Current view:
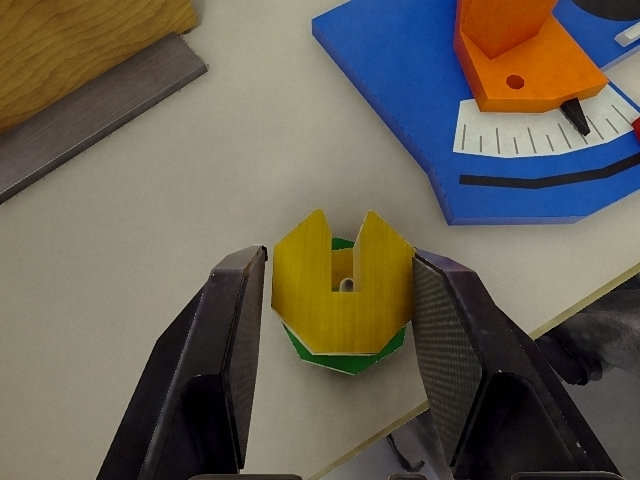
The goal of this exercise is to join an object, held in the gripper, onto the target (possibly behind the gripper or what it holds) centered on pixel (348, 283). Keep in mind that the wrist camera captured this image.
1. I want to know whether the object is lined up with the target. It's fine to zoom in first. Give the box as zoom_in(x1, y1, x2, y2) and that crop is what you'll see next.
zoom_in(240, 180, 470, 410)
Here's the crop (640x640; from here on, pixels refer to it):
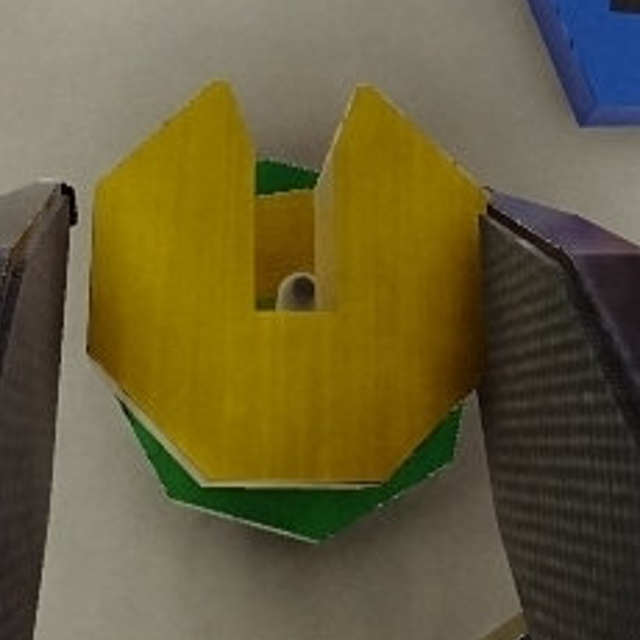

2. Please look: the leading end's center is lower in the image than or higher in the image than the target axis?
lower

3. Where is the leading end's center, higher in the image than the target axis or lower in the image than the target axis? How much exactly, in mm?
5.8 mm lower

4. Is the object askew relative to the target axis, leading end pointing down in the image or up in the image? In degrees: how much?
2 degrees up

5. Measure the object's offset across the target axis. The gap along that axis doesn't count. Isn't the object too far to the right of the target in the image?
No

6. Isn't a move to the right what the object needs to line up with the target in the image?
Yes

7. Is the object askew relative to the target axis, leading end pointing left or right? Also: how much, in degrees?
4 degrees left

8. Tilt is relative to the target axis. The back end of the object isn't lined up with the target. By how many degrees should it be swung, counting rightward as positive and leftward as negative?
-4°

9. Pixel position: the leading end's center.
[279, 299]

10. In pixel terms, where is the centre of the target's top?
[302, 289]

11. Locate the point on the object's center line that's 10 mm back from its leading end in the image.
[291, 278]

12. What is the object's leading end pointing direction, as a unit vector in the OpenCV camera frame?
[-0.06, 0.31, 0.95]

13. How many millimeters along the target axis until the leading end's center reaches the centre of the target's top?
Unclear from nearly end-on: probably 19 to 33 mm. A side view would settle it.

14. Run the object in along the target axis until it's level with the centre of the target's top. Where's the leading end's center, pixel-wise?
[273, 338]

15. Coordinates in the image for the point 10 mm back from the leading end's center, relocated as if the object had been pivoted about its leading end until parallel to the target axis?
[283, 274]
